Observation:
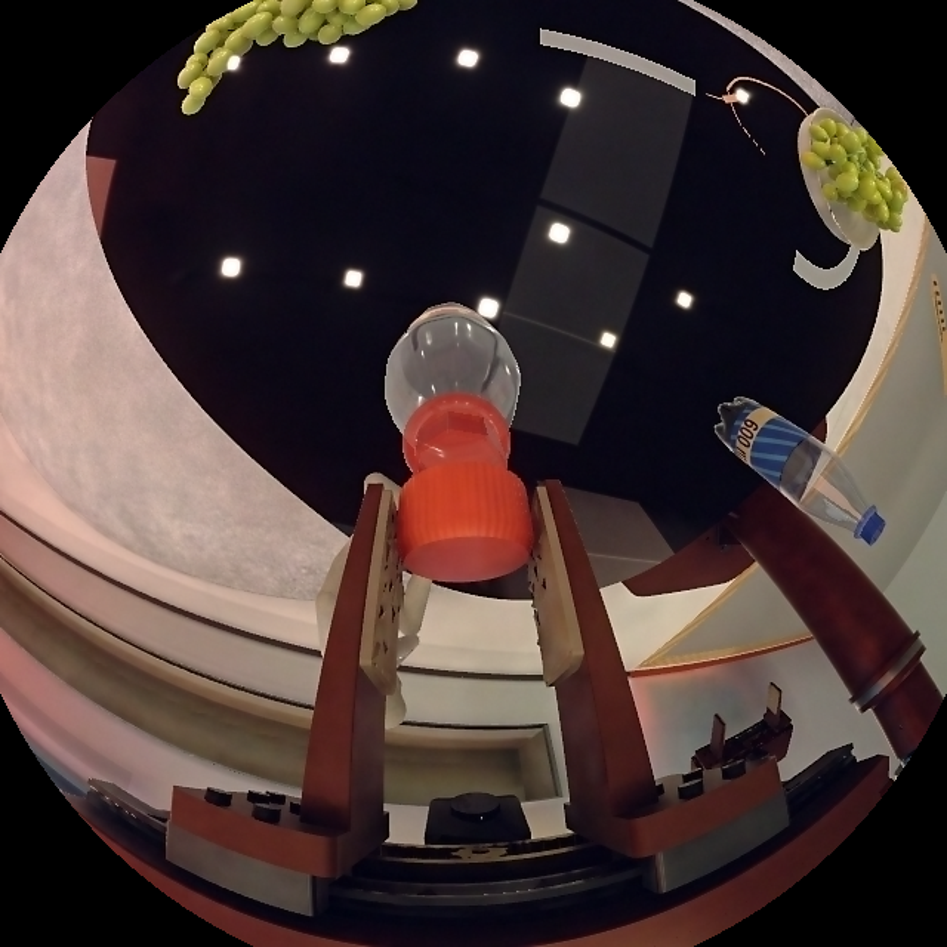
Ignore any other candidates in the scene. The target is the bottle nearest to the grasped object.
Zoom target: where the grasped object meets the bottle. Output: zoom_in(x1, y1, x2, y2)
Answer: zoom_in(360, 390, 580, 610)
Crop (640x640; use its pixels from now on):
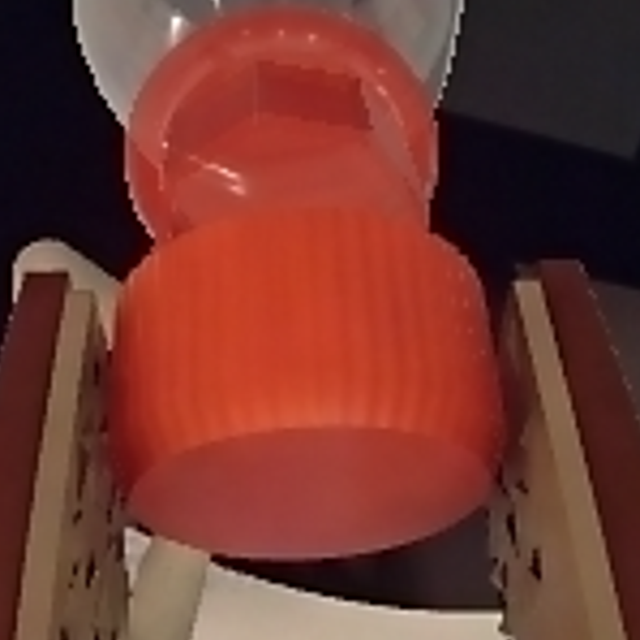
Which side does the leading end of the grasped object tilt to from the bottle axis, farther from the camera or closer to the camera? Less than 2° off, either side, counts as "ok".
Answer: Closer
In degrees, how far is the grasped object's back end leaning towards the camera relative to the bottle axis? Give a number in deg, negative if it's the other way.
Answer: -25
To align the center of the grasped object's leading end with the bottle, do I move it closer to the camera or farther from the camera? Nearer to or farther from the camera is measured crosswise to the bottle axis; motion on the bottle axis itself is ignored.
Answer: Closer
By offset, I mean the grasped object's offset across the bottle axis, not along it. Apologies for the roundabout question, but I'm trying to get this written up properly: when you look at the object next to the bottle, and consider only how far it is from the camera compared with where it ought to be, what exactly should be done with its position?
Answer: Move it closer to the camera
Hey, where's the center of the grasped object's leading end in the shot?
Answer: (299, 319)
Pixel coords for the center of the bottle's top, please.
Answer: (288, 243)
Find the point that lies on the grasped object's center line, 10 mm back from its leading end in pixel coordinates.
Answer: (306, 430)
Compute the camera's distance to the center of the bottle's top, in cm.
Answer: 9.1 cm
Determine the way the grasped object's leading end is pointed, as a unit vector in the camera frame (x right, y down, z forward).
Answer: [-0.07, -0.81, 0.58]
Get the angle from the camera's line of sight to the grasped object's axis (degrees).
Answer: 59
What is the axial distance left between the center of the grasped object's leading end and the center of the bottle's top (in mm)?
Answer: 7.7
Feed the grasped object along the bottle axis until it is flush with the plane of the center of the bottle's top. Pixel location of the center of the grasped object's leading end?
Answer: (295, 270)
